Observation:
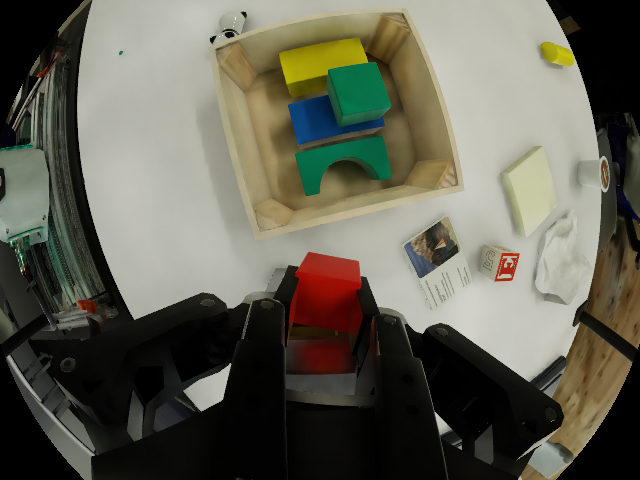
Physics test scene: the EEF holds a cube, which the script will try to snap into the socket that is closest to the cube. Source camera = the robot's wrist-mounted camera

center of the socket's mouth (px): (309, 319)
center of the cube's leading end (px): (322, 312)
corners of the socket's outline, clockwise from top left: (285, 304), (334, 304), (338, 335), (278, 336)
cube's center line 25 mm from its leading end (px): (330, 271)
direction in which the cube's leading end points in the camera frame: [-0.15, 0.95, 0.26]
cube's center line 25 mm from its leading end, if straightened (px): (321, 270)
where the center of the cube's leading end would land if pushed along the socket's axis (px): (323, 320)

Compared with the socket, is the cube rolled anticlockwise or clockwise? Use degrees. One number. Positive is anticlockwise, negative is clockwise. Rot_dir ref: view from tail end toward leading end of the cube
-7

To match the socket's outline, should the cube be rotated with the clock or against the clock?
against

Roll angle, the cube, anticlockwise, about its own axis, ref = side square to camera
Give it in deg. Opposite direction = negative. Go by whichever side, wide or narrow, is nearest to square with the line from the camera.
-1

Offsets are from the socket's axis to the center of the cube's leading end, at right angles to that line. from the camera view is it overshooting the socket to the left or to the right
to the right

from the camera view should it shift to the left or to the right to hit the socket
to the left

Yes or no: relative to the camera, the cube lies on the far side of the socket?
No

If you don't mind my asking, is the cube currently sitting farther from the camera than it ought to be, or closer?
closer

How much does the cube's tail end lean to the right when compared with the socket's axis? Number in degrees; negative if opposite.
10

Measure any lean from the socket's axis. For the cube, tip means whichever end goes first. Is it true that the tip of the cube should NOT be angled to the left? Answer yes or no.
yes

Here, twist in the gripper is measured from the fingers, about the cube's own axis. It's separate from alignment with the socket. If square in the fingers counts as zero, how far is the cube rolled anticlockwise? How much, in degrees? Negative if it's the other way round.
-6
